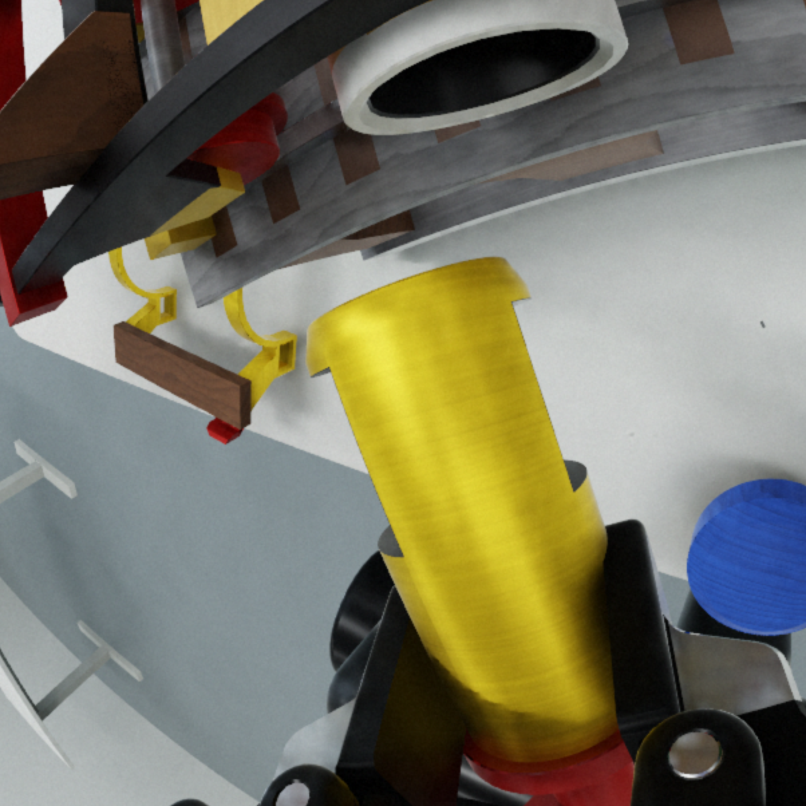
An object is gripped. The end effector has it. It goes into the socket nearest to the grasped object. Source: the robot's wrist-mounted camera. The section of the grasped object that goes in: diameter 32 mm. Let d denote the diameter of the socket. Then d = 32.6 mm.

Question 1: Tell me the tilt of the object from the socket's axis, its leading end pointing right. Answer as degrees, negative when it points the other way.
-1
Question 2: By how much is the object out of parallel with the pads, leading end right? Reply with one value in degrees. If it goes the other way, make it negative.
0
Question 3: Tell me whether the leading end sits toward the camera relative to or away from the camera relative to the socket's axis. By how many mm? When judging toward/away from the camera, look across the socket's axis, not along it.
2.9 mm toward
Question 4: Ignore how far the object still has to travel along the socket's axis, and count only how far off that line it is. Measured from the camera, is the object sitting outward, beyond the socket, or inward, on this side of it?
Inward
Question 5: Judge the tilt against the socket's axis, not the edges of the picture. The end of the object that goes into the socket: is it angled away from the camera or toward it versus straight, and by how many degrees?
Away from the camera, 7°
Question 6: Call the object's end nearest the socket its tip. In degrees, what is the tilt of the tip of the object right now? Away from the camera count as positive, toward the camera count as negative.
+7°
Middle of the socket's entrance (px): (485, 82)
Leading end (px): (405, 292)
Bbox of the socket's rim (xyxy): [364, 30, 605, 126]
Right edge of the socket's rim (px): (603, 57)
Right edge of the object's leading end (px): (508, 257)
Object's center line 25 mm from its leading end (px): (464, 461)
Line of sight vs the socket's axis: 73°
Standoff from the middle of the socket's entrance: 26.3 mm
